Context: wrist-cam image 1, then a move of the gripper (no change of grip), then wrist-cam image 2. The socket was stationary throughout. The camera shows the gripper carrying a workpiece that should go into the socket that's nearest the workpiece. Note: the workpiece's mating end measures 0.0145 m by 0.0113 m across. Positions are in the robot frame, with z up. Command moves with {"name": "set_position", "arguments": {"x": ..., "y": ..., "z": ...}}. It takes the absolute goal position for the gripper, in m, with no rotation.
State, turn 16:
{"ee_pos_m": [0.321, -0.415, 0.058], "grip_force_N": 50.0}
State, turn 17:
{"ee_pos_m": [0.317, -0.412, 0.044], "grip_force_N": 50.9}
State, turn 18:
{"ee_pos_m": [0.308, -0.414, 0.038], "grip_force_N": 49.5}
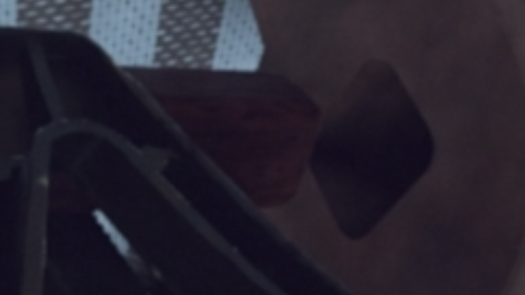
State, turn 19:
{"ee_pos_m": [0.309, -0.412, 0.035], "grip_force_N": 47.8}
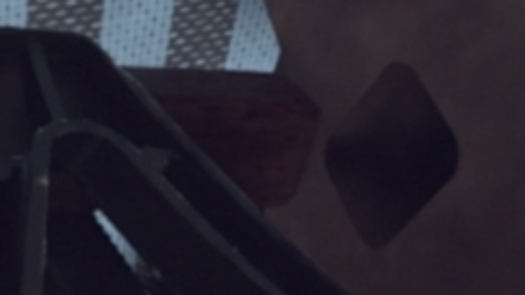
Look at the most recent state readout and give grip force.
47.8 N
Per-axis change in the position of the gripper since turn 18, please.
[0.001, 0.002, -0.003]
